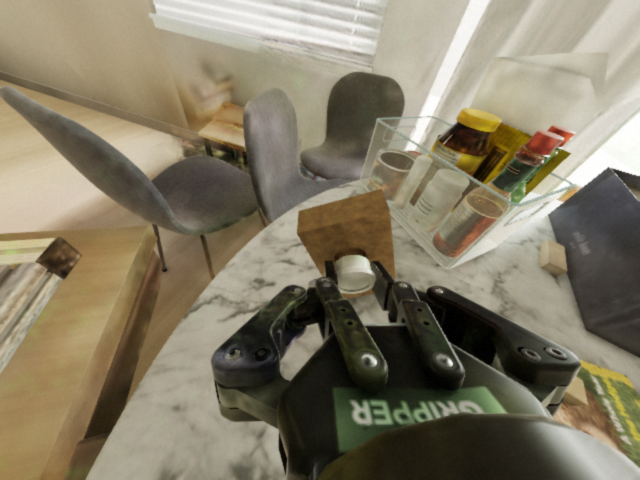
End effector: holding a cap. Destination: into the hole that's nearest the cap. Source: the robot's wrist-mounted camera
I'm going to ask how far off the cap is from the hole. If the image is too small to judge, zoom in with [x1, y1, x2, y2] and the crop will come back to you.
[280, 200, 380, 300]
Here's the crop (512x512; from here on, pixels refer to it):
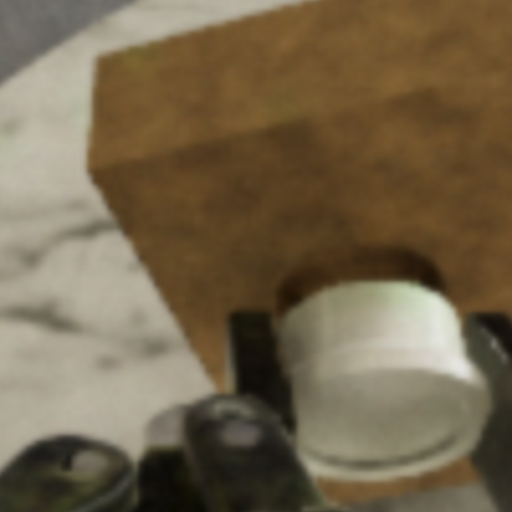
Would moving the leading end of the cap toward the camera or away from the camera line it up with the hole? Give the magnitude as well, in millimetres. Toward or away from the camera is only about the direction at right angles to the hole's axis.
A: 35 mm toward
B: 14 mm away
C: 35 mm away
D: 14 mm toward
B
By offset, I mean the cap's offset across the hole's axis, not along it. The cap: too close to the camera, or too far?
Too close
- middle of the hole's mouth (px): [360, 299]
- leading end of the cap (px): [366, 333]
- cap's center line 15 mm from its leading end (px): [378, 418]
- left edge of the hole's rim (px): [275, 310]
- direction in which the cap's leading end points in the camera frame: [-0.02, -0.76, 0.65]
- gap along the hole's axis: 17 mm
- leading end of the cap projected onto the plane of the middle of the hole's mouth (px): [354, 250]
